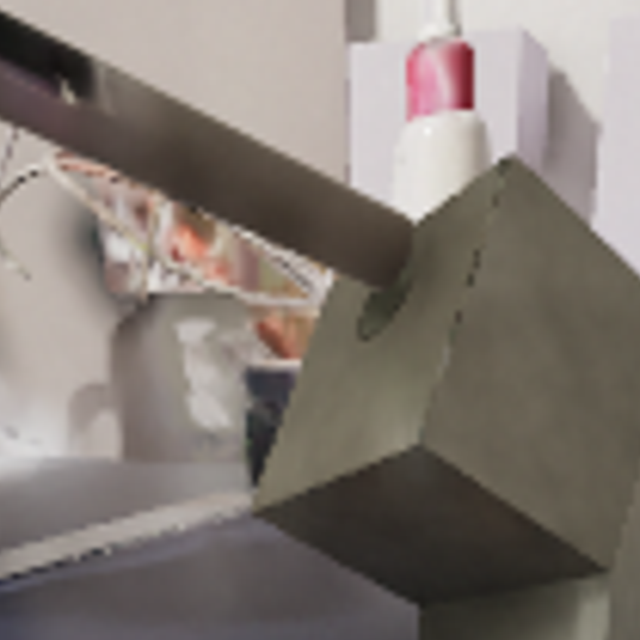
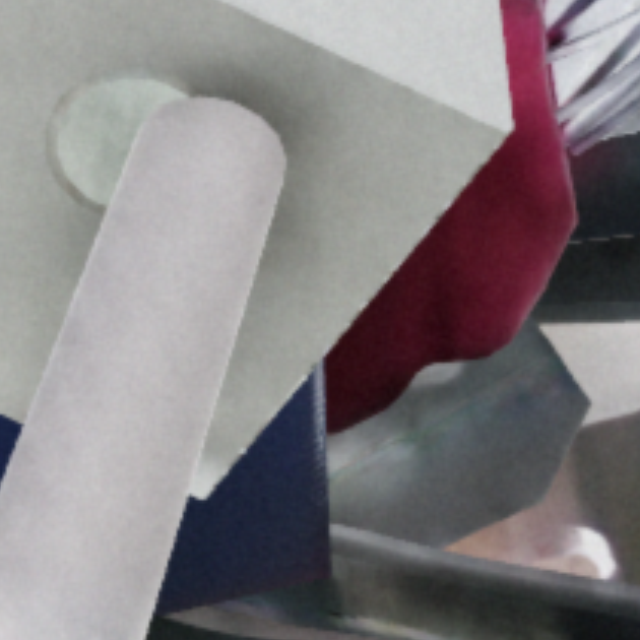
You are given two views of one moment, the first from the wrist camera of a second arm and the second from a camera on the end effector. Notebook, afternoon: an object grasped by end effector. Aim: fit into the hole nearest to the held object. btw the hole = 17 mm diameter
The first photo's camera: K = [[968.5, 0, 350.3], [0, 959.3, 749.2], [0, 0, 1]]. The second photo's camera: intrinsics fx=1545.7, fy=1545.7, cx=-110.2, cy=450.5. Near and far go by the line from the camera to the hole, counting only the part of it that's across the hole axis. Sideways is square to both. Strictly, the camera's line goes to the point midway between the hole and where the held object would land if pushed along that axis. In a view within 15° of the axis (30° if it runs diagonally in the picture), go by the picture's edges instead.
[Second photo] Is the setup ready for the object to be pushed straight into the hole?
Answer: No. Swing the object's tail end 8° right and 9° toward the camera, pivoting on its leading end. Move the object 7.9 mm left and 3.0 mm away from the camera. Then push it straight in.
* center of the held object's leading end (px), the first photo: (394, 254)
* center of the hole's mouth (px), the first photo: (384, 299)
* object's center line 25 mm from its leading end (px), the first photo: (289, 204)
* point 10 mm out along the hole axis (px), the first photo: (349, 272)
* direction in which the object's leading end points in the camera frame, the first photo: [0.86, 0.16, 0.48]
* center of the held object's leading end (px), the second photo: (209, 156)
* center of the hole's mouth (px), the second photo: (135, 147)
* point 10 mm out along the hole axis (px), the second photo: (125, 201)
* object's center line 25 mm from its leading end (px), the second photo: (149, 330)
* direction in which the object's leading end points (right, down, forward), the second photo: [0.34, -0.77, 0.54]
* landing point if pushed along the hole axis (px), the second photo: (212, 133)
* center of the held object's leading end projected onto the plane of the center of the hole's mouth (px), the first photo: (409, 266)
